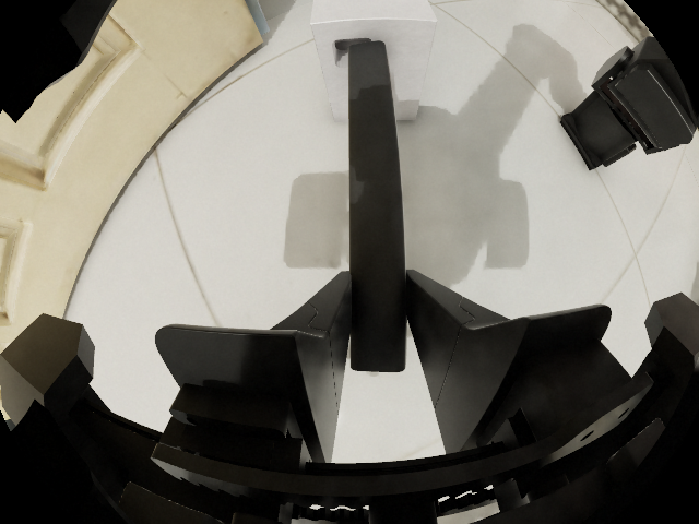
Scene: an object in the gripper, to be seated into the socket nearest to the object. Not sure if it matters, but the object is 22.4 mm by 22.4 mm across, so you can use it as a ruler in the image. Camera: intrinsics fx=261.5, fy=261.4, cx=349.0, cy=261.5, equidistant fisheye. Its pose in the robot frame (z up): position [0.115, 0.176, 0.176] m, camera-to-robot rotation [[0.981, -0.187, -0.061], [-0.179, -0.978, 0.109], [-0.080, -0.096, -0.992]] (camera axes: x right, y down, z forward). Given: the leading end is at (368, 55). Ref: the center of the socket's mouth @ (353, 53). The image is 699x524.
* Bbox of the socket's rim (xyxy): [330, 37, 373, 68]
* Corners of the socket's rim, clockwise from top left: (330, 40), (373, 37), (373, 65), (335, 68)
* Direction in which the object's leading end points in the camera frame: [-0.01, -0.99, 0.11]
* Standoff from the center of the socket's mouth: 2.9 mm
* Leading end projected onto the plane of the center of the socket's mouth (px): (368, 52)
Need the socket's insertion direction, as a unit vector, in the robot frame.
[0.16, 0.99, 0.00]
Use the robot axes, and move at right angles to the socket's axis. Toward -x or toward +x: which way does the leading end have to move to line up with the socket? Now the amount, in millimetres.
-x, 9.2 mm
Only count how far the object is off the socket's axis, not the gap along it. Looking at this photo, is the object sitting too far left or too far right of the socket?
It's sitting too far right.
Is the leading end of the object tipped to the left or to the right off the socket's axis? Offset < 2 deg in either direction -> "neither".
neither
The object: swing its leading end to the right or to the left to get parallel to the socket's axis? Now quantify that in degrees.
Left, 1 deg
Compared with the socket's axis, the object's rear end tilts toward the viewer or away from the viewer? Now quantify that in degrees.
Toward, 1 deg
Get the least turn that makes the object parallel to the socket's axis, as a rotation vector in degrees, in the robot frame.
[1, 0, 1]
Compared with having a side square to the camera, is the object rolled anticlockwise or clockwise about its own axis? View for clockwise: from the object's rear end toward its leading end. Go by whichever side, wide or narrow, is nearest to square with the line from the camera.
Anticlockwise
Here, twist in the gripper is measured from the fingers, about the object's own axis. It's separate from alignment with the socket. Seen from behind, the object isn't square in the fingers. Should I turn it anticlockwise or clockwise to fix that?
clockwise
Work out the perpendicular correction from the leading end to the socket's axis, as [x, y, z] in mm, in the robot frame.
[-9.2, 1.5, -0.1]
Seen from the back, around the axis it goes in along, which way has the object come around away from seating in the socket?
Counterclockwise
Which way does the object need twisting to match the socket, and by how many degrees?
Clockwise, 9°
